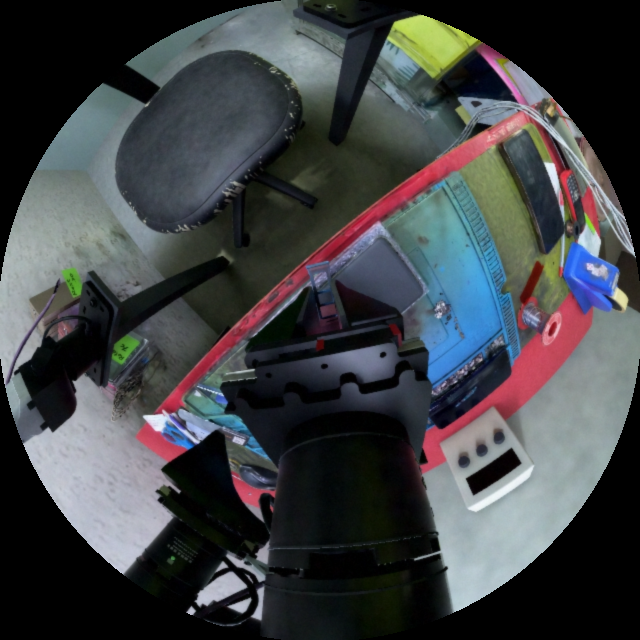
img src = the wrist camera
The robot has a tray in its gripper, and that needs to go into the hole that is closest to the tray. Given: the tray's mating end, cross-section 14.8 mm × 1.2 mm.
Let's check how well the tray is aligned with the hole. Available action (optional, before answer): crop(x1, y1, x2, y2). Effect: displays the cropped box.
crop(280, 240, 380, 340)
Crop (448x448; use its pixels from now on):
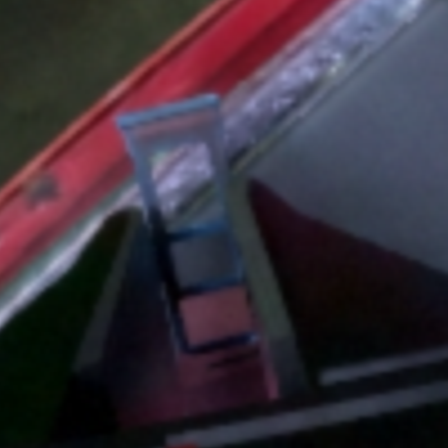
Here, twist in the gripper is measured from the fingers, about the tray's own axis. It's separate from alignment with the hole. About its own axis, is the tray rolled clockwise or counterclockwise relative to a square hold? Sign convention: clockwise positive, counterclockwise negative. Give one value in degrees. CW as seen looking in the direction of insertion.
0
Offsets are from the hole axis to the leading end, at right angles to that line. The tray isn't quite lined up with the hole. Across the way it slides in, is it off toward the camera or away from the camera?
away
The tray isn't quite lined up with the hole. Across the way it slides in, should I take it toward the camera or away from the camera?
toward
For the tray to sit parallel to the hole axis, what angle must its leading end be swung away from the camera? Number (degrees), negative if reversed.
3
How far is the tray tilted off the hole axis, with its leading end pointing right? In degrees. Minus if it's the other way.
-6
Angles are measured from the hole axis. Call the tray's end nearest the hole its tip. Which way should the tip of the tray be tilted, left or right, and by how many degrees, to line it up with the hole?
Right, 6 degrees
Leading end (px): (223, 348)
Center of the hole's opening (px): (257, 352)
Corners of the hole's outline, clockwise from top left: (212, 363), (301, 335), (303, 340), (212, 369)
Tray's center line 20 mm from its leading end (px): (197, 236)
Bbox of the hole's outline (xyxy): [212, 335, 303, 369]
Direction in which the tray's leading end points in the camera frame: [0.23, 0.91, 0.35]
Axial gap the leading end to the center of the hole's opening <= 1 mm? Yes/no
Yes
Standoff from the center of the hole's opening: 0.8 mm
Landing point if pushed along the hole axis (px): (225, 352)
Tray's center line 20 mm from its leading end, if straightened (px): (186, 241)
